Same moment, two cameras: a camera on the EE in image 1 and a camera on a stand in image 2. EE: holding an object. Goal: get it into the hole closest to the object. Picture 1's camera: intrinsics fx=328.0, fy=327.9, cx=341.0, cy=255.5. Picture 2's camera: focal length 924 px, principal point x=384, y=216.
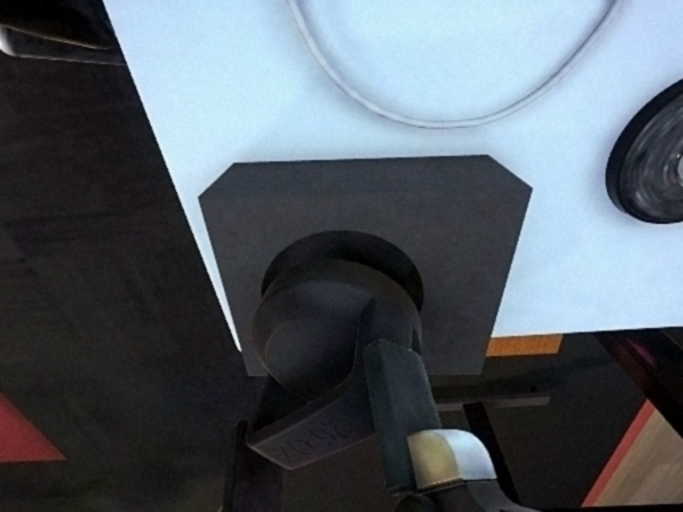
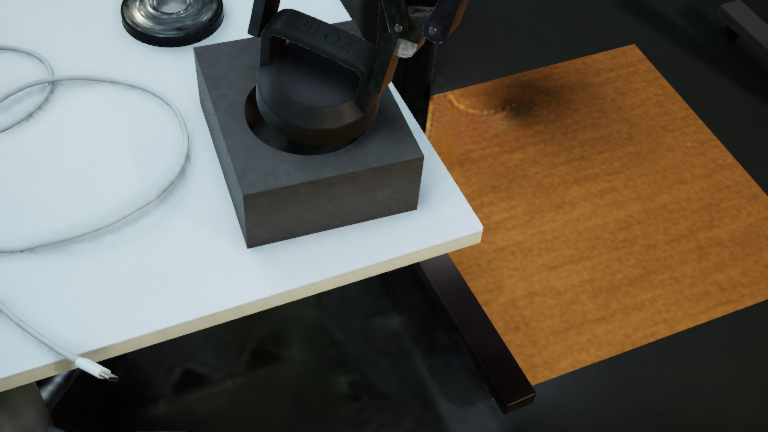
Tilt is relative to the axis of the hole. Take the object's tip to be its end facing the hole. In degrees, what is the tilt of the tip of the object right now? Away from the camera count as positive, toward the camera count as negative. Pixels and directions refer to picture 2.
+7°

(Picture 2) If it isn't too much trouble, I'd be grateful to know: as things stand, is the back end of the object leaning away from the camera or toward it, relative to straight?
Toward
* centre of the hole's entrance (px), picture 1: x=342, y=301
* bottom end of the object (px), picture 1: x=339, y=325
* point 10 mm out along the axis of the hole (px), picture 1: x=341, y=315
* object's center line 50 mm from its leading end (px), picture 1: x=315, y=426
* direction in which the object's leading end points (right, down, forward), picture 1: [0.16, -0.54, 0.83]
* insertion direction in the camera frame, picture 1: [0.02, -0.53, 0.85]
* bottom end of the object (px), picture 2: x=317, y=97
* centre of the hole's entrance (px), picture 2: x=308, y=109
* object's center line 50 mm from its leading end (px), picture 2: x=323, y=40
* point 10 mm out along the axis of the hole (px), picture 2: x=308, y=97
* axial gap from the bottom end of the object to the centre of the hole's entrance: 10.2 mm
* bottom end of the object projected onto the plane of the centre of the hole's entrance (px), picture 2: x=317, y=109
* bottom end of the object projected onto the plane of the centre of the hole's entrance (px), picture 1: x=339, y=310

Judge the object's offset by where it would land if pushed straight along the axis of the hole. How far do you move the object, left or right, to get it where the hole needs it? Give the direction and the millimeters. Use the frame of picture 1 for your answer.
1.0 mm right

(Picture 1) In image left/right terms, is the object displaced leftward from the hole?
Yes
